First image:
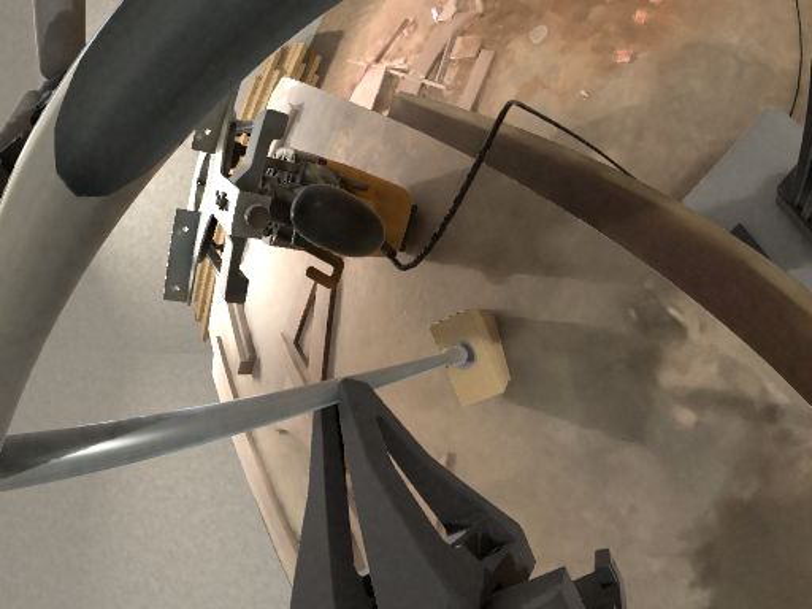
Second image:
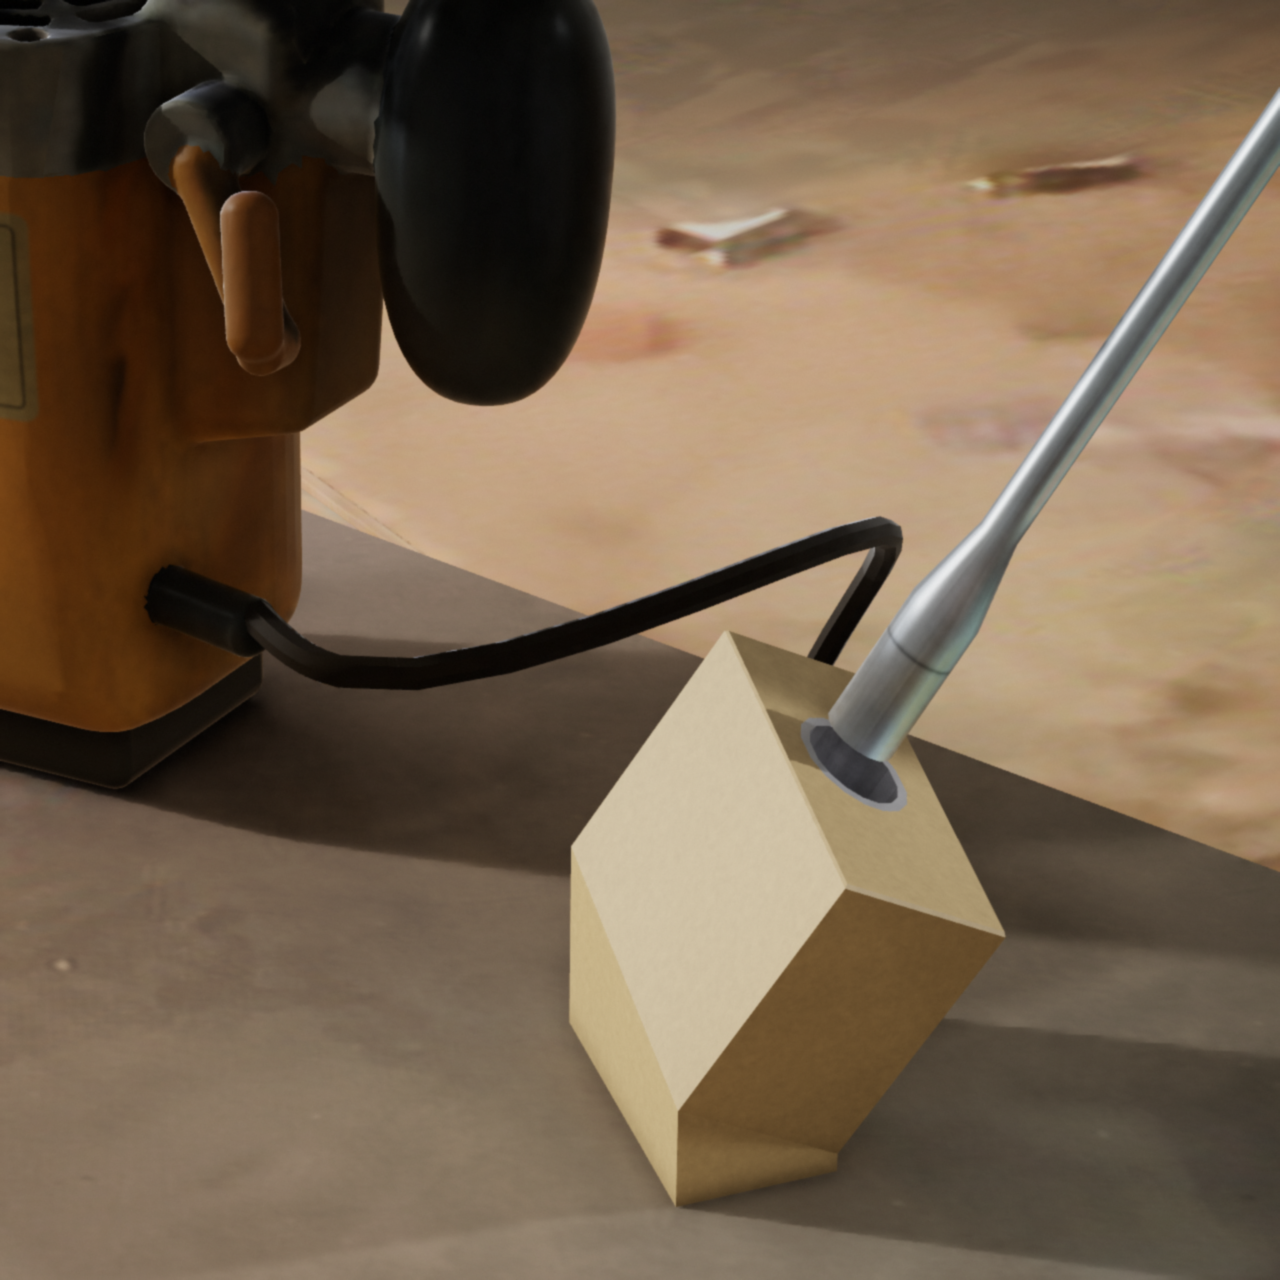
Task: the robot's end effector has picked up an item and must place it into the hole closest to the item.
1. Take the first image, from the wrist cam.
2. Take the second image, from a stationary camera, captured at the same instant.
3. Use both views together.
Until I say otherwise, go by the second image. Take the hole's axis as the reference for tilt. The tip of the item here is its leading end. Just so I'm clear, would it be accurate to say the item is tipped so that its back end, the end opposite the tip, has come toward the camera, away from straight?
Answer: No

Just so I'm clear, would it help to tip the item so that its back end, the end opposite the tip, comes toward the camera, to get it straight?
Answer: Yes

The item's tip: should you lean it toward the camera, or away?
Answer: away

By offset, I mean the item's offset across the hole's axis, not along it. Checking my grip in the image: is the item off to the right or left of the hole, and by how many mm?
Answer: Left, 2 mm

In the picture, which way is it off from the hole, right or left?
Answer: left

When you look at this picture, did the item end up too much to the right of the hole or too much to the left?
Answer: left

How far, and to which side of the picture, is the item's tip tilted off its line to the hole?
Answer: 2.7° to the right

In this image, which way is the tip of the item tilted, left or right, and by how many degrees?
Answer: Right, 2.7 degrees
